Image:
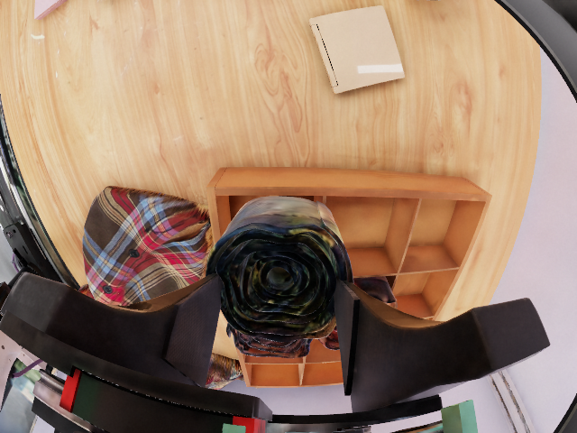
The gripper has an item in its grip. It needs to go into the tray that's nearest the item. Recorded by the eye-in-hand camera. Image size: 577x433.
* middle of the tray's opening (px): (269, 240)
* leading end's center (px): (284, 245)
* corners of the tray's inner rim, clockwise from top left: (215, 194), (323, 195), (314, 277), (226, 276)
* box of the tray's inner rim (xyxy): [215, 194, 323, 277]
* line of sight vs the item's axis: 26°
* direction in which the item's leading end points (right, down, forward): [0.04, -0.33, 0.94]
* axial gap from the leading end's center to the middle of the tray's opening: 10 mm
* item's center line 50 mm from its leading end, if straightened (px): (286, 292)
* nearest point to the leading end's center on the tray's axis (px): (269, 248)
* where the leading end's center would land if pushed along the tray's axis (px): (284, 238)

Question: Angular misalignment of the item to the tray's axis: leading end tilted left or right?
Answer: right

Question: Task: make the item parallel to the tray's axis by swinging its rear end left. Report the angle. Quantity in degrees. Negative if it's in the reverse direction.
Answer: -4

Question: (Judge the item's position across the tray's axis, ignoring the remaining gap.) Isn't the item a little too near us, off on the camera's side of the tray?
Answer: Yes

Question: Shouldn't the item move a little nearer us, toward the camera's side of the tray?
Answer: No

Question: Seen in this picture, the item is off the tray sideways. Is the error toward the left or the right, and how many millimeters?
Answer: Toward the right, 12 mm

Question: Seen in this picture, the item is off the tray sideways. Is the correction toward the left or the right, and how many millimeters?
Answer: Toward the left, 12 mm

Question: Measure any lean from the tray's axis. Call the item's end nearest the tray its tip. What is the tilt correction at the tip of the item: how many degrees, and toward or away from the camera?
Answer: 9° toward the camera

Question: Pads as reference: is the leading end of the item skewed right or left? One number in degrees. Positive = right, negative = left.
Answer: +1
